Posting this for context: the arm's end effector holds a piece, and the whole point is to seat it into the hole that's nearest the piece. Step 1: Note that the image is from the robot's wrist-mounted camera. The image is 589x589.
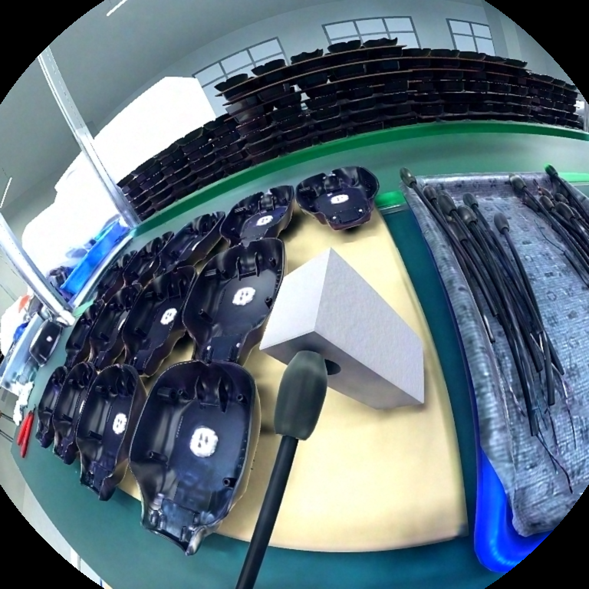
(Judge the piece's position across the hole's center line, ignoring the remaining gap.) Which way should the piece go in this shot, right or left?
It should go right.
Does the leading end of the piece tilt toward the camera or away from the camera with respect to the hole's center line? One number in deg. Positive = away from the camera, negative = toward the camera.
-1
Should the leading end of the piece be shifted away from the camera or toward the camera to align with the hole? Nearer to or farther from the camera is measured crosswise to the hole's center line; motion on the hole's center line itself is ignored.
Away
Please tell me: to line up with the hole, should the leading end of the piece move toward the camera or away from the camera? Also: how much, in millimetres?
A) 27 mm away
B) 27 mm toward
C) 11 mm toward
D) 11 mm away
D
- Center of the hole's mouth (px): [320, 366]
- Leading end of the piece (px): [310, 357]
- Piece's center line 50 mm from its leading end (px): [271, 509]
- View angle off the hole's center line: 67°
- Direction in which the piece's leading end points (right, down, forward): [0.23, -0.77, 0.60]
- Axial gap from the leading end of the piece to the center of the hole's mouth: 2 mm
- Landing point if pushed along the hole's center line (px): [311, 352]
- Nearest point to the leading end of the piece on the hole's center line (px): [319, 371]
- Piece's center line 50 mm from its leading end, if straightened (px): [272, 510]
